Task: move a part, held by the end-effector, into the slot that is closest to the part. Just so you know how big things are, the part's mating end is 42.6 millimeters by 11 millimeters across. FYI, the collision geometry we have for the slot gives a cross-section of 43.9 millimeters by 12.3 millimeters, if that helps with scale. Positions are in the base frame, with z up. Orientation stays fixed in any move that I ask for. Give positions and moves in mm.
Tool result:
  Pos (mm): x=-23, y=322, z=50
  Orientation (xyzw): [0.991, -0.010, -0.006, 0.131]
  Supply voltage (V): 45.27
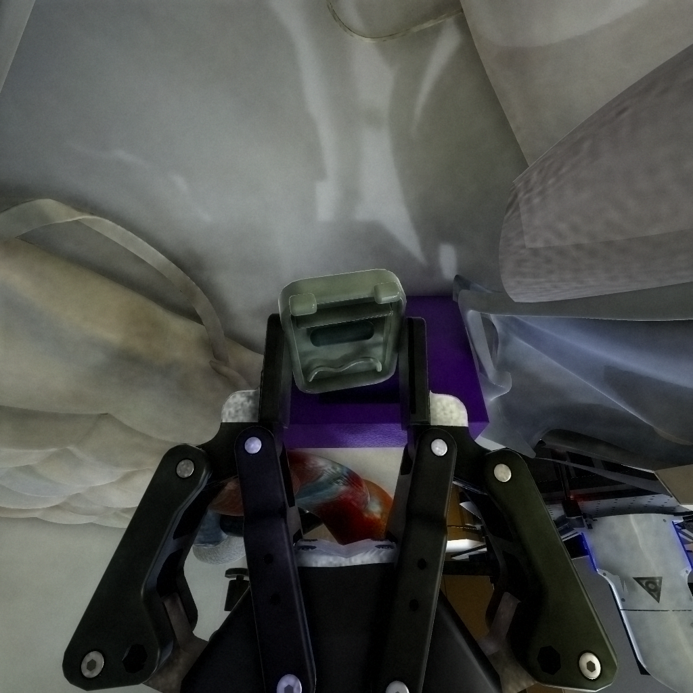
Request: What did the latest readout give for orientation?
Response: [0.991, -0.010, -0.006, 0.131]
